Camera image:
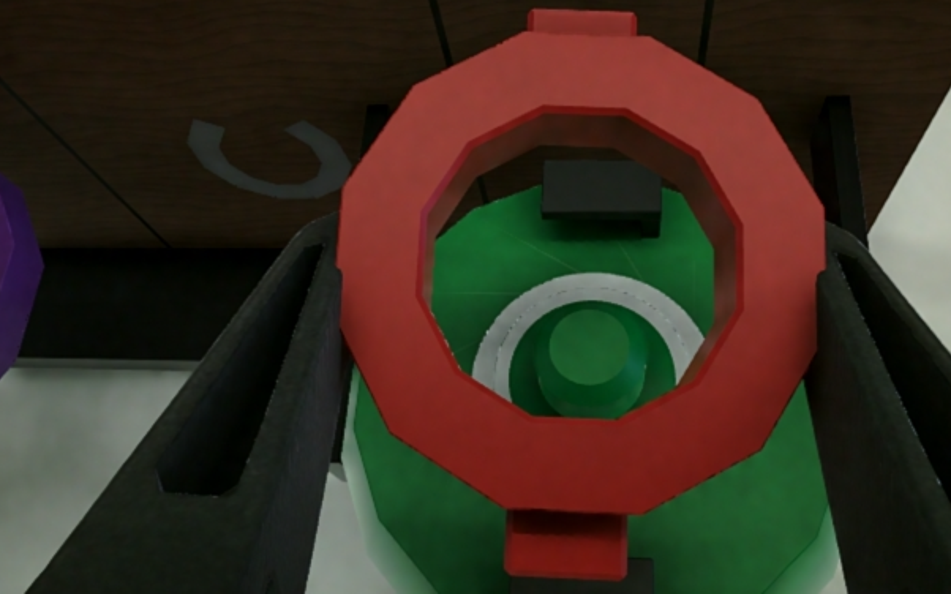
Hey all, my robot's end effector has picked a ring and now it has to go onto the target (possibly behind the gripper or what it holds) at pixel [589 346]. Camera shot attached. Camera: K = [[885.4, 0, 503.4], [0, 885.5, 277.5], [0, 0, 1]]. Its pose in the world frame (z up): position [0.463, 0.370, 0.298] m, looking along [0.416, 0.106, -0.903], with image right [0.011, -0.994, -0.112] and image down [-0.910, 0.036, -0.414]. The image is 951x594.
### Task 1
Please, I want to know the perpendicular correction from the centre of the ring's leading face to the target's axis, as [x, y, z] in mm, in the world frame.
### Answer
[1.6, -1.7, 0.0]
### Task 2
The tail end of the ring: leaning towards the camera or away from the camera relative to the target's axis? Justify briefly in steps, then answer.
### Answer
Leading end at (572, 280)
10 mm back along its center line: (577, 266)
If it were straight, that would be at (569, 249)
The difference has a component of 16.3 px towards the camera
At about 6.85 px/mm, that's 16.3 / 6.85 = 2.4 mm
Its tail end leans asin(2.4 / 10) = 14° that way, so its leading end points away from the camera
Answer: towards
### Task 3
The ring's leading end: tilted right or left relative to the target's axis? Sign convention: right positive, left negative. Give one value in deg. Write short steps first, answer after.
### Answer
Leading end at (572, 280)
10 mm back along its center line: (577, 266)
If it were straight, that would be at (569, 249)
The difference has a component of 6.9 px right
At about 7.63 px/mm, that's 6.9 / 7.63 = 0.9 mm
Its tail end leans asin(0.9 / 10) = 5° that way, so its leading end points left
Answer: -5
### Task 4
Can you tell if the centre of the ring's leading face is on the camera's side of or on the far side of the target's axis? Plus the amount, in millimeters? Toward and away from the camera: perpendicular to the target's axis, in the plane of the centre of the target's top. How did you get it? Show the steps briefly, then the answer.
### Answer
Leading end at (572, 280), target at (589, 346)
Gap along the axis ≈ 31.4 mm
Pushed straight on, it lands at (580, 355)
Its miss has a component of 8.1 px towards the camera
Scale that way ≈ 5.41 px/mm
Offset = 8.1 / 5.41 = 1.5 mm
Answer: camera's side, 1.5 mm
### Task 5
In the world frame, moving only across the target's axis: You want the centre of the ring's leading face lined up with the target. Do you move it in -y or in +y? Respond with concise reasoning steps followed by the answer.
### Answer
Move right ≈ 1.8 mm, along [0.05, -1.00, 0.00]
Move away from the camera ≈ 1.5 mm, along [1.00, 0.05, 0.00]
y: 1.8 × -1.0 + 1.5 × 0.05 = -1.7 mm
Answer: -y
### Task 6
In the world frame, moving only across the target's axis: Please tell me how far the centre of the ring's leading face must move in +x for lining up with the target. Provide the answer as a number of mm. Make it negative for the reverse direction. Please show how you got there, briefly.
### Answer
Move right ≈ 1.8 mm, along [0.05, -1.00, 0.00]
Move away from the camera ≈ 1.5 mm, along [1.00, 0.05, 0.00]
x: 1.8 × 0.05 + 1.5 × 1.0 = 1.6 mm
Answer: 1.6
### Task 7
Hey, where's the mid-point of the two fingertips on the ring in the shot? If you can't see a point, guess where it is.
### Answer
(574, 245)
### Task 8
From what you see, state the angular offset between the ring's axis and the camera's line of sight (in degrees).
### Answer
12°
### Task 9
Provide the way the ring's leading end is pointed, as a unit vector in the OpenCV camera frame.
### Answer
[0.01, 0.19, 0.98]
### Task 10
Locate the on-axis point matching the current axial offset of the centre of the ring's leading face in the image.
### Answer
(584, 270)
